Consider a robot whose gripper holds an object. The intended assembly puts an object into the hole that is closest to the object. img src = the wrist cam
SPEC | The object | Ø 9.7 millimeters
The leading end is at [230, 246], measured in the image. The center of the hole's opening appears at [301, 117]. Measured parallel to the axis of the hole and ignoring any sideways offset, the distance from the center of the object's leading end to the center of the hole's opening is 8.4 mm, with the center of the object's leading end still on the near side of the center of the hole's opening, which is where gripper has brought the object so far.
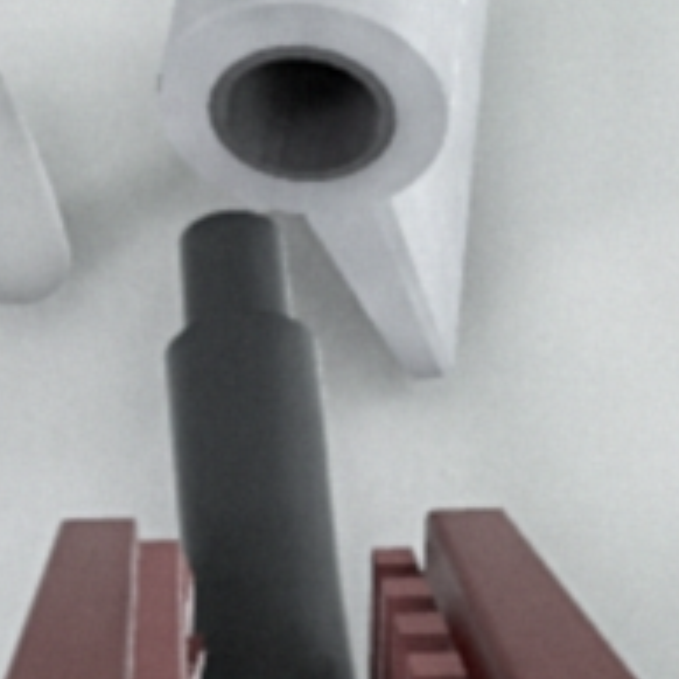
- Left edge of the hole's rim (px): [222, 104]
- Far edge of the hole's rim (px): [291, 171]
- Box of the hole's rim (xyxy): [221, 56, 381, 172]
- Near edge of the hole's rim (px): [312, 57]
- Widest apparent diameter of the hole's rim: 161 px
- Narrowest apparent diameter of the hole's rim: 115 px
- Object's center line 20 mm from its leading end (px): [255, 512]
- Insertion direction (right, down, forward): [0.16, -0.90, 0.42]
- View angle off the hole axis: 47°
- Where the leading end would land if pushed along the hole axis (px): [247, 146]
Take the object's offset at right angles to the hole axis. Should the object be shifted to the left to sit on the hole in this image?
No
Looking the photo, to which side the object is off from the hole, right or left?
Left
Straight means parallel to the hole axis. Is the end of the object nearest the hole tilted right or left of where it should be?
left
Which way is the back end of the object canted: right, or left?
It's canted right.
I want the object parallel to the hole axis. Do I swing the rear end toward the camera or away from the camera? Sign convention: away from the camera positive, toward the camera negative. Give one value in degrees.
3
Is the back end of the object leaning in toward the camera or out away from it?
toward
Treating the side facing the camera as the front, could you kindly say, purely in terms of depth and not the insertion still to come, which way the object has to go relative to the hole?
Toward the front
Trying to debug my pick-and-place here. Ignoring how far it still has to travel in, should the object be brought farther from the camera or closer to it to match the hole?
Closer
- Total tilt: 12°
